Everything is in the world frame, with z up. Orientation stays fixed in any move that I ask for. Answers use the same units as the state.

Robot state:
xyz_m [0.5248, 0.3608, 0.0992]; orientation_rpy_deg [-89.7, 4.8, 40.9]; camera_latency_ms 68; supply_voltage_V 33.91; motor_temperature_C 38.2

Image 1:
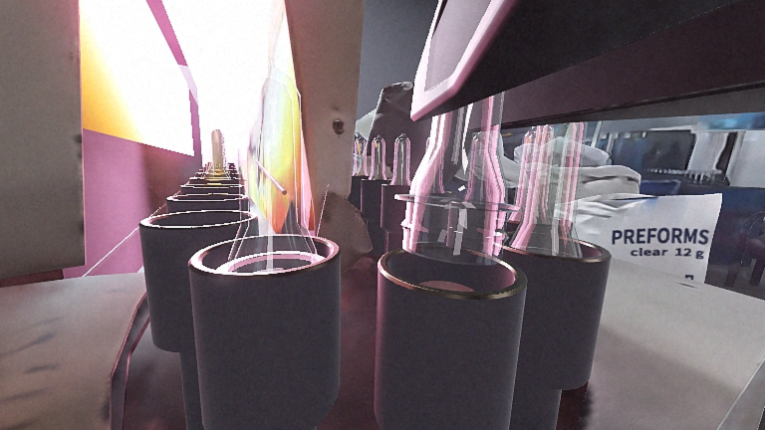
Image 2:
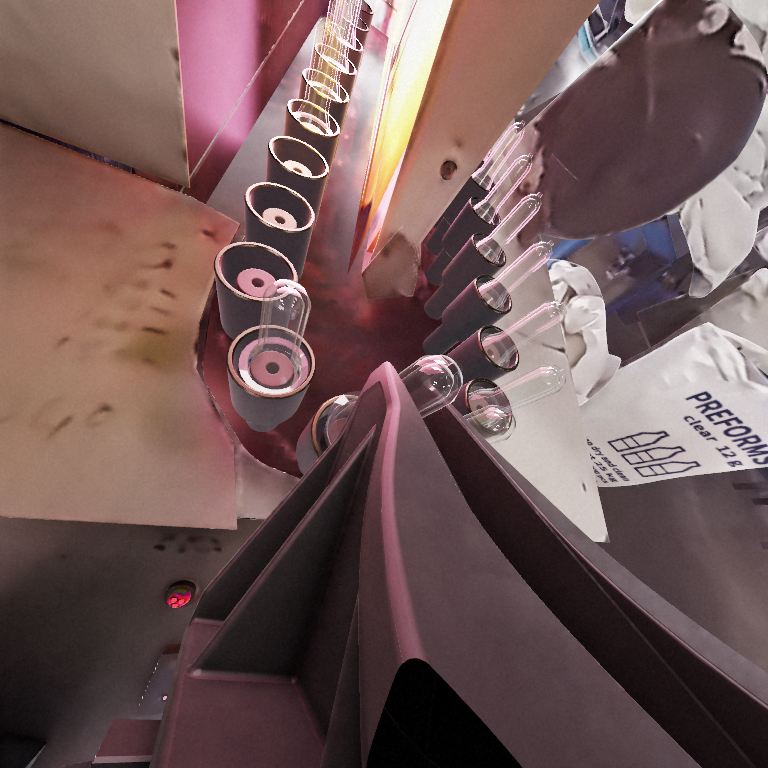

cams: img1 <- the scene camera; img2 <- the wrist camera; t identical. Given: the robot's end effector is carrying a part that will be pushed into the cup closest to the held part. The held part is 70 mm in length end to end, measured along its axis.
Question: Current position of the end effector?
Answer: [0.5248, 0.3608, 0.0992]
